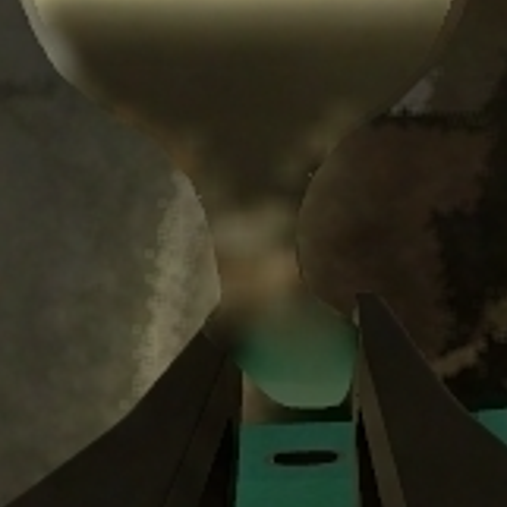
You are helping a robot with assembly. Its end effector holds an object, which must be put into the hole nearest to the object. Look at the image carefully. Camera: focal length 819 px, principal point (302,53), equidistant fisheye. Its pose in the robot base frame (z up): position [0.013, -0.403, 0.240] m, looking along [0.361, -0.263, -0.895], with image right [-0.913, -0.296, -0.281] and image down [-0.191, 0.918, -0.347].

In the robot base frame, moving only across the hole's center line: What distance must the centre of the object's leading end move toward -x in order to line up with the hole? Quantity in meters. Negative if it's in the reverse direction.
-0.005
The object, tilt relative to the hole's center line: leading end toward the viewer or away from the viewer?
away
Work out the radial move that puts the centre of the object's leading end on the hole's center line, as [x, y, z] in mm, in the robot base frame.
[4.5, 1.8, 1.0]
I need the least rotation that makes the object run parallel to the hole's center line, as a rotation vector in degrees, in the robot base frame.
[14, 8, 4]
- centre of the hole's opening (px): (304,458)
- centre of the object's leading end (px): (311,405)
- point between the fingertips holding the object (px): (297,334)
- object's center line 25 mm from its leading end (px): (305,388)
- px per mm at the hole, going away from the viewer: 3.9
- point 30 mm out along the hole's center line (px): (288,410)
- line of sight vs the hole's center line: 20°
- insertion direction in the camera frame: [0.11, 0.74, 0.67]
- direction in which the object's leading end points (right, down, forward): [0.05, 0.52, 0.85]
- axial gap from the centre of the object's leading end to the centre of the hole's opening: 0.032 m
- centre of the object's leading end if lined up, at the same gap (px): (287,406)
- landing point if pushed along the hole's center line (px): (325,457)
